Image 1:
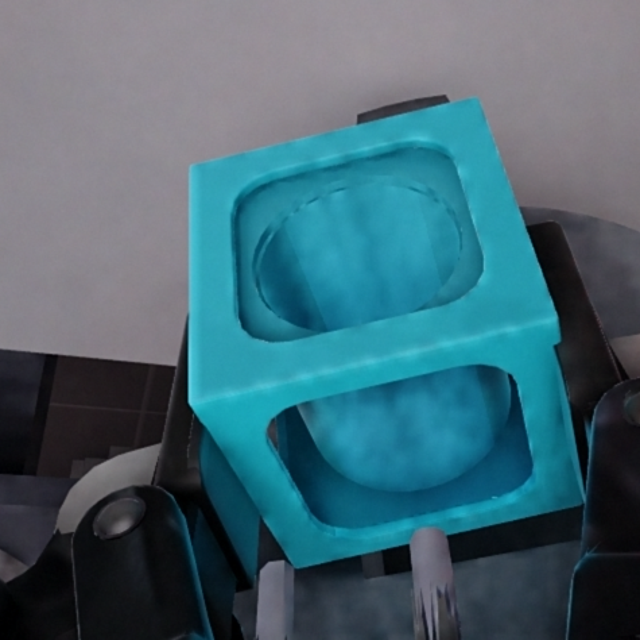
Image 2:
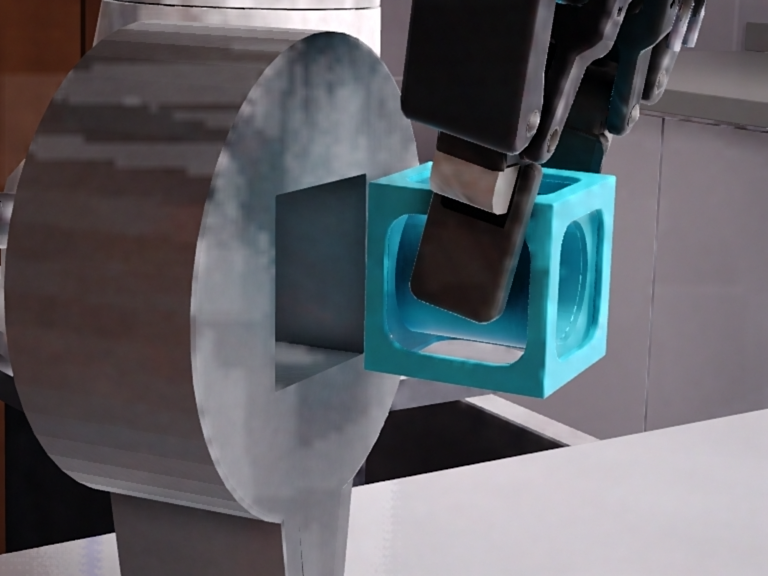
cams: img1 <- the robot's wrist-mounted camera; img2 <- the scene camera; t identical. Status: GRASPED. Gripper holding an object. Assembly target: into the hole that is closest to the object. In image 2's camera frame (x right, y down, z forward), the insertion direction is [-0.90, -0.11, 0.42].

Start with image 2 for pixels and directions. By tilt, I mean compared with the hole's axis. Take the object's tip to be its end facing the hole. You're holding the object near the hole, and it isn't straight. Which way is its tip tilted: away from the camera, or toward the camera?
toward
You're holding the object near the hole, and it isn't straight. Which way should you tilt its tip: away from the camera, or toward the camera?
away
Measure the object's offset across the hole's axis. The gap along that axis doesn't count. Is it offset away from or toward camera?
Away
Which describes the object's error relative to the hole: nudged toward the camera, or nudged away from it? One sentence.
It's nudged away from the camera.
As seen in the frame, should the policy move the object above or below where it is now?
Below
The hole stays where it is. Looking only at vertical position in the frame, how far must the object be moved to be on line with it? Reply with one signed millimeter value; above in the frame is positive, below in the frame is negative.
-6.8 mm
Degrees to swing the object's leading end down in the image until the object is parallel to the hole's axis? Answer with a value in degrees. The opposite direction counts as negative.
1
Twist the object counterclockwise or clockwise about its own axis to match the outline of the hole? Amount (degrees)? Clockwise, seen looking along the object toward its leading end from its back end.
Clockwise, 1°
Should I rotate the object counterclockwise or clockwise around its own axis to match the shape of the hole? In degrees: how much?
Clockwise, 1°
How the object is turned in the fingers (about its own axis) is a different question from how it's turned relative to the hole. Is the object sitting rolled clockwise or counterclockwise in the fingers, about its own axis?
Counterclockwise
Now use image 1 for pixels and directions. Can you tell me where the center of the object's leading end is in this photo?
[414, 416]
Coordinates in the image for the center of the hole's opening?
[474, 435]
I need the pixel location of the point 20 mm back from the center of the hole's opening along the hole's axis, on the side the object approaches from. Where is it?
[460, 373]
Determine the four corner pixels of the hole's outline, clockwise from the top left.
[338, 359], [565, 308], [638, 527], [364, 588]
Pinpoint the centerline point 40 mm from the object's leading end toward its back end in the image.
[358, 254]
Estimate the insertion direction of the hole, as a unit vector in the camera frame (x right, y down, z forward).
[0.16, 0.66, 0.73]
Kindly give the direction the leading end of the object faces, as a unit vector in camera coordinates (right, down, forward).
[0.18, 0.67, 0.71]
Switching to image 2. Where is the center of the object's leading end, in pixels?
[404, 260]
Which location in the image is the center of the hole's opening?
[322, 278]
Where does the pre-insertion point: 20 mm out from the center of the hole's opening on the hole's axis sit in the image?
[397, 288]
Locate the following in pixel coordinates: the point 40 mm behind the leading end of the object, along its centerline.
[562, 281]
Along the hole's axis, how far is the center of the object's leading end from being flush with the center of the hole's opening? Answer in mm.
17.5 mm
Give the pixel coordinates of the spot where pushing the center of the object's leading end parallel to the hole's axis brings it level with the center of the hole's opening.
[339, 252]
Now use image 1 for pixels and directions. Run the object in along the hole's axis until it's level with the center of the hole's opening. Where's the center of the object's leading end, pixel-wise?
[430, 469]
